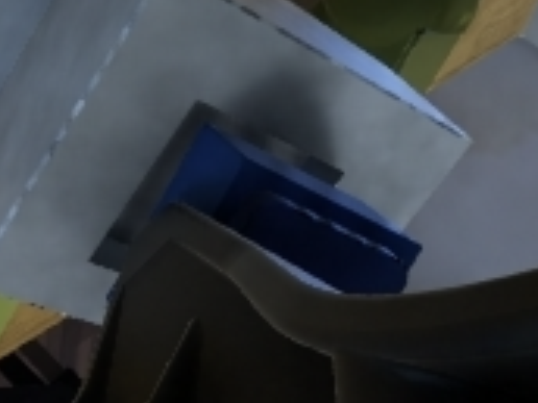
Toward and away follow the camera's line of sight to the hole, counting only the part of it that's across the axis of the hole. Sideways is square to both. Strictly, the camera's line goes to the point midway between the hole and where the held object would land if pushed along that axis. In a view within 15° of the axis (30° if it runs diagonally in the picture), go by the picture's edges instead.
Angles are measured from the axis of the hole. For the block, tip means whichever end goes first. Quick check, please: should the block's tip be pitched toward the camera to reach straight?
Yes
